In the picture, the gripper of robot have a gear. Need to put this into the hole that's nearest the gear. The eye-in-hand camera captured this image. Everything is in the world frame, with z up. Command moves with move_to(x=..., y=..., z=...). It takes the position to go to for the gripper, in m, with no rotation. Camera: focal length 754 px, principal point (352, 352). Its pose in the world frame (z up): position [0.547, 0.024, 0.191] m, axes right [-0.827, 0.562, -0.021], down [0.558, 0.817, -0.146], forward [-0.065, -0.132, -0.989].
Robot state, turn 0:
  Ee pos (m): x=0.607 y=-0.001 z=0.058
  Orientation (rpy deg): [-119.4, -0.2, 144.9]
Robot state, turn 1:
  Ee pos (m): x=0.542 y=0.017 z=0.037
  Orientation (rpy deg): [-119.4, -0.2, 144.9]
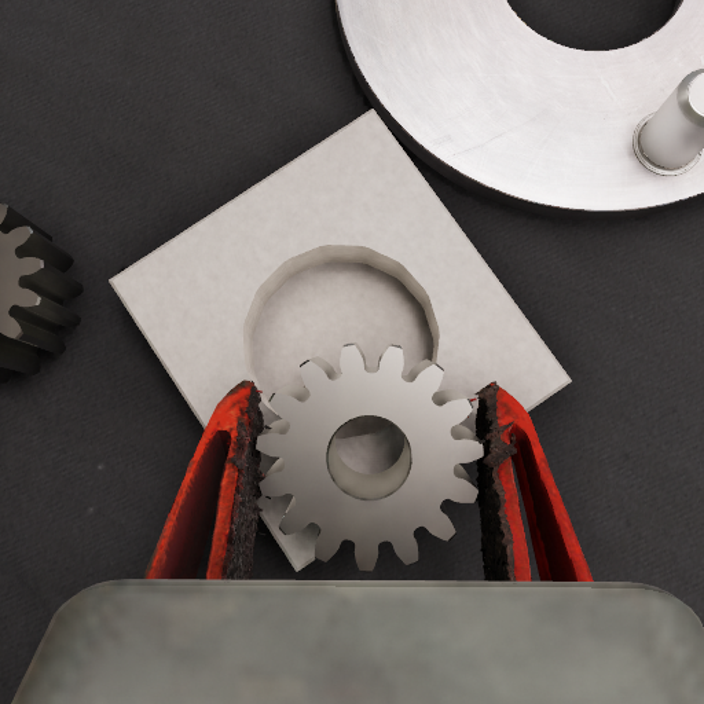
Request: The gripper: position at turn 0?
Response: x=0.607 y=-0.001 z=0.058
